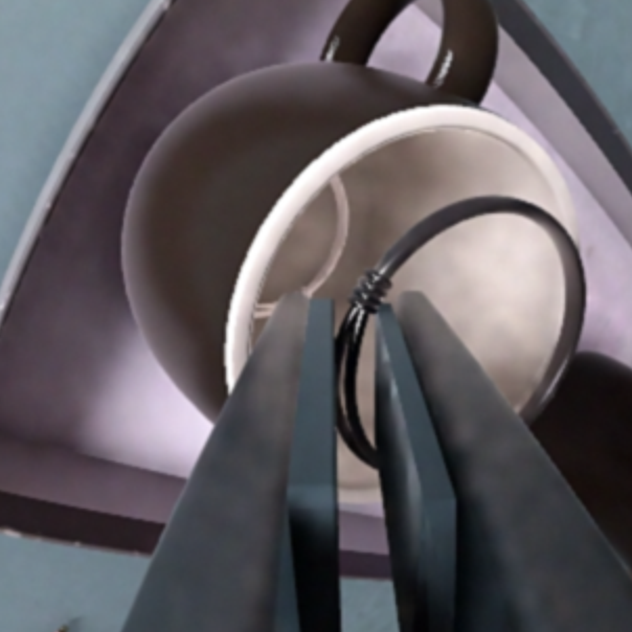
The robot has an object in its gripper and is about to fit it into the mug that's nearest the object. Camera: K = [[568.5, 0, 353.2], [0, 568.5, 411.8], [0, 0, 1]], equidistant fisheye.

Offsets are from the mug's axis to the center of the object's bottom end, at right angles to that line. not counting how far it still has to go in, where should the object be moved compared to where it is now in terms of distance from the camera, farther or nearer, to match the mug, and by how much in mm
farther, 3.2 mm
